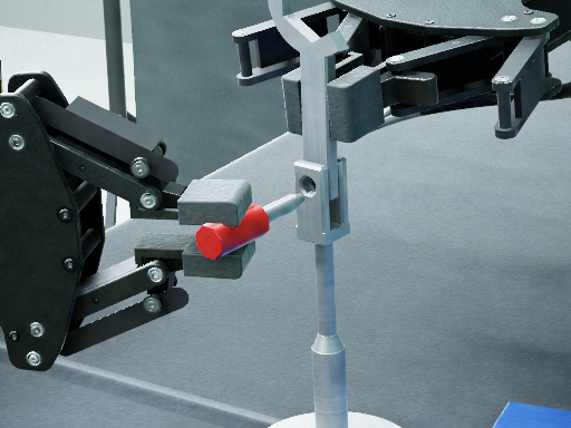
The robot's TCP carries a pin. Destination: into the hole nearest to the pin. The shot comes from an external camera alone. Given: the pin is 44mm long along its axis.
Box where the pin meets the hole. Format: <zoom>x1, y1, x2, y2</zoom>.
<zoom>240, 130, 390, 280</zoom>
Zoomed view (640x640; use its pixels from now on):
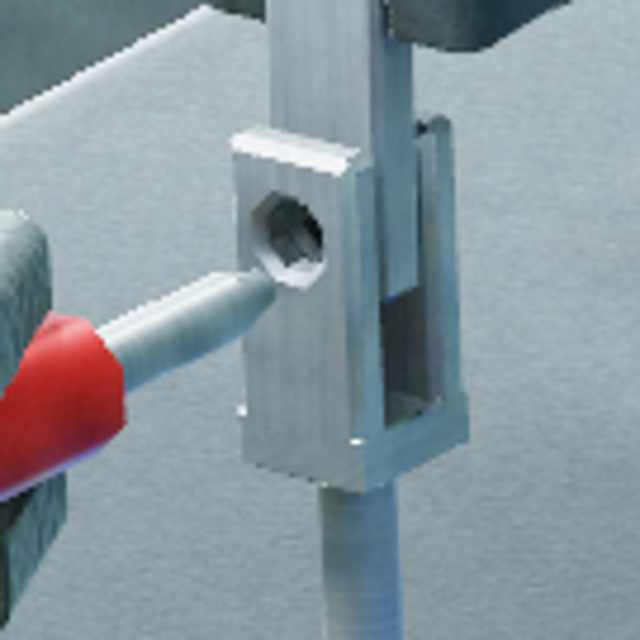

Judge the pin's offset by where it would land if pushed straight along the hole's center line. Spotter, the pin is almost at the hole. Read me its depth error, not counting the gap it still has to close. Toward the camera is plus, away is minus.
+4 mm

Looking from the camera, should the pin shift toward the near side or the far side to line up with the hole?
Far side

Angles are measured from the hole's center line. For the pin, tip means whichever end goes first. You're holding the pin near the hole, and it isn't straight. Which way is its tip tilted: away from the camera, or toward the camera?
away

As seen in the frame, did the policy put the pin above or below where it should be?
Below

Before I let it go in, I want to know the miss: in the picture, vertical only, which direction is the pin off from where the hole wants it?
Down

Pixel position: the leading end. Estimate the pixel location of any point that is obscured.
(264, 288)

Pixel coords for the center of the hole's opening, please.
(289, 239)

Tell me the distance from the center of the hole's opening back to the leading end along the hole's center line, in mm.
9

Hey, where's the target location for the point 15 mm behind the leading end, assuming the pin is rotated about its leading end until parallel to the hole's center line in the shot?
(126, 351)

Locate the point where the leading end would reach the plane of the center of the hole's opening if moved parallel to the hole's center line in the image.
(341, 252)
